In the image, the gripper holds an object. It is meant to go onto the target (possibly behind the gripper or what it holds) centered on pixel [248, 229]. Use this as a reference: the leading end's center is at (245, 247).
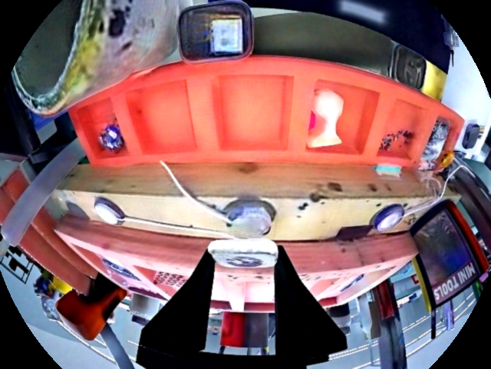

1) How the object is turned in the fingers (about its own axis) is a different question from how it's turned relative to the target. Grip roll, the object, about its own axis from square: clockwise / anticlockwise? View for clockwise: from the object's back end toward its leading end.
Anticlockwise
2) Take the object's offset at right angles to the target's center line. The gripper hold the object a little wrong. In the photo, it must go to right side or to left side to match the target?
Right side
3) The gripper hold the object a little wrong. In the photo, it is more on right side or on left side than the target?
Left side
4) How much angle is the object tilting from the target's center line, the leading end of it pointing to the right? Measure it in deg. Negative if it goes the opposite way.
1
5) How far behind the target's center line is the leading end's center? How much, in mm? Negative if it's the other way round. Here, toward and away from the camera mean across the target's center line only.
0
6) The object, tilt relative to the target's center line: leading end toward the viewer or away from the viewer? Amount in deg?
8° toward
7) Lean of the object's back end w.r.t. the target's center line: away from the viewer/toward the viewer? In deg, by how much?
8° away
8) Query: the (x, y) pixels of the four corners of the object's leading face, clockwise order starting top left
(207, 238), (273, 235), (276, 254), (223, 256)
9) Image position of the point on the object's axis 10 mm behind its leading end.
(244, 261)
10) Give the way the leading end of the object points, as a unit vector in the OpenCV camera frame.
[0.05, -0.75, 0.66]
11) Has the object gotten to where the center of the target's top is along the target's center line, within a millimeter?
No
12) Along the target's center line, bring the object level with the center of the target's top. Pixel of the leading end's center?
(245, 228)
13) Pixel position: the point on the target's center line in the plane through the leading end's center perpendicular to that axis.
(247, 248)
